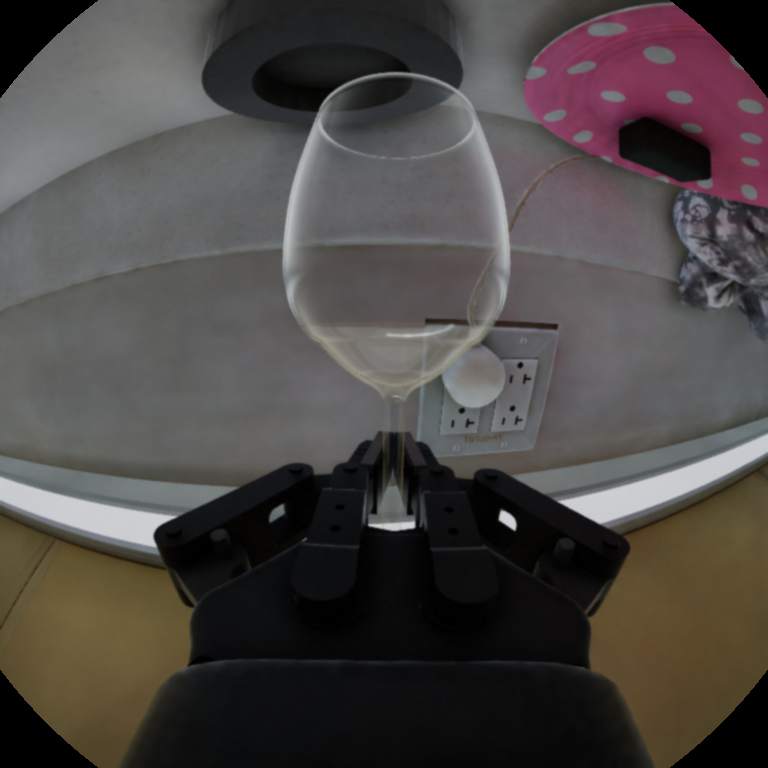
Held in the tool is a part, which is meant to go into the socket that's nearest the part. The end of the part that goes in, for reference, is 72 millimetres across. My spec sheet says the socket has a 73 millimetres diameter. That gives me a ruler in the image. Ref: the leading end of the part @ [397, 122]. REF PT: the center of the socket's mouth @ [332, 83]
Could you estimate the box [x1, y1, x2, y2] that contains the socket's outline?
[251, 42, 412, 112]
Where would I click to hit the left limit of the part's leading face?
[317, 122]
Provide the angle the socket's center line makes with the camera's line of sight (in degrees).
61 deg
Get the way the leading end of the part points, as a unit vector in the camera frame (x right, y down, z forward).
[0.01, -0.99, -0.15]
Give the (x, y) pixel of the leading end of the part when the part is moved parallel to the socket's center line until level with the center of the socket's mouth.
[396, 73]
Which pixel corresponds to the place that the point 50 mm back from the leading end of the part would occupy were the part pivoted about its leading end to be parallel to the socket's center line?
[396, 232]
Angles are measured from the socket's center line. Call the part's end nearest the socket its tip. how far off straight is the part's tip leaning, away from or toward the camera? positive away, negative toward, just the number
+15°
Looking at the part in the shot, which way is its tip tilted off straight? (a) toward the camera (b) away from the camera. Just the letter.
b
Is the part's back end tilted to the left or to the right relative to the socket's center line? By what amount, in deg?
left, 1 deg
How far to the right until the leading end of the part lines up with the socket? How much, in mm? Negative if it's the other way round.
-28.5
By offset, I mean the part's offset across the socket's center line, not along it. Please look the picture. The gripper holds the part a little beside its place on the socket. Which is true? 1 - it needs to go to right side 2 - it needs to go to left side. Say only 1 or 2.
2
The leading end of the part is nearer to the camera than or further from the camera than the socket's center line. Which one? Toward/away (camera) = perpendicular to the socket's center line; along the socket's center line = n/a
nearer
